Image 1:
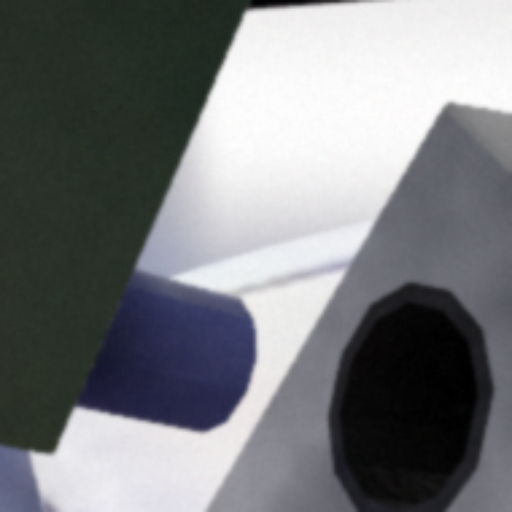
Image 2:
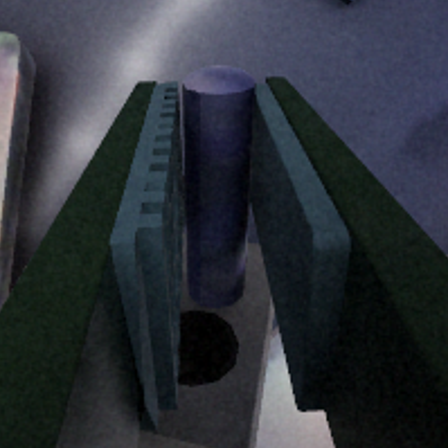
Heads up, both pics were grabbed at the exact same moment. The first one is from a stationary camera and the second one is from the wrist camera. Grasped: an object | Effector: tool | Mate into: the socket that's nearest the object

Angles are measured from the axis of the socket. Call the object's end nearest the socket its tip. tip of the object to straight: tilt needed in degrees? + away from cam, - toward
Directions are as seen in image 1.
-3°
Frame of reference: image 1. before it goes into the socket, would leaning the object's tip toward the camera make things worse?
no
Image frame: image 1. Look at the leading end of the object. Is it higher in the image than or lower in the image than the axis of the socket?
Higher
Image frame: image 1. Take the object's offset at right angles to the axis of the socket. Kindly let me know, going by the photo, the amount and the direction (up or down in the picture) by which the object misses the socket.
Up, 1.3 mm
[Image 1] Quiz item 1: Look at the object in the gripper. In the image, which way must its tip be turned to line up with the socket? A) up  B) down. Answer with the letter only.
A
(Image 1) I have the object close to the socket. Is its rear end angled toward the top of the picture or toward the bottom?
Top
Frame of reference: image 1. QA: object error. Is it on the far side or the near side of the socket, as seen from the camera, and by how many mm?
Far side, 4.4 mm
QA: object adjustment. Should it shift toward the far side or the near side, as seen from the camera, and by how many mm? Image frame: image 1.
Near side, 4.4 mm
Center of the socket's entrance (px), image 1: (403, 405)
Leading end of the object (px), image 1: (222, 365)
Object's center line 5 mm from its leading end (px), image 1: (171, 354)
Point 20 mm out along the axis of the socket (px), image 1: (186, 375)
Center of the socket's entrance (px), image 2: (194, 344)
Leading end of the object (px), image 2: (216, 289)
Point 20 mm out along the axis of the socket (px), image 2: (194, 268)
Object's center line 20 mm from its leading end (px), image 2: (216, 209)
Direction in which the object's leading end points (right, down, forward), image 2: [0.00, 0.90, 0.43]
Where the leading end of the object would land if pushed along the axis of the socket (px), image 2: (214, 342)
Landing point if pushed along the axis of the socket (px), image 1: (371, 386)
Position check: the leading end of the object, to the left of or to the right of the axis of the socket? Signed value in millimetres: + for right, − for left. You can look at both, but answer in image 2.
4.5
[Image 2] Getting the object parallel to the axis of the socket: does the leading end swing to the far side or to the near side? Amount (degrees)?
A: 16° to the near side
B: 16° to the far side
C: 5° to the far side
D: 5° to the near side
D
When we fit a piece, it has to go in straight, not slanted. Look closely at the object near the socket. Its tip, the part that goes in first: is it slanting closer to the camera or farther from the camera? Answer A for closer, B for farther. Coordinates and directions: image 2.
B
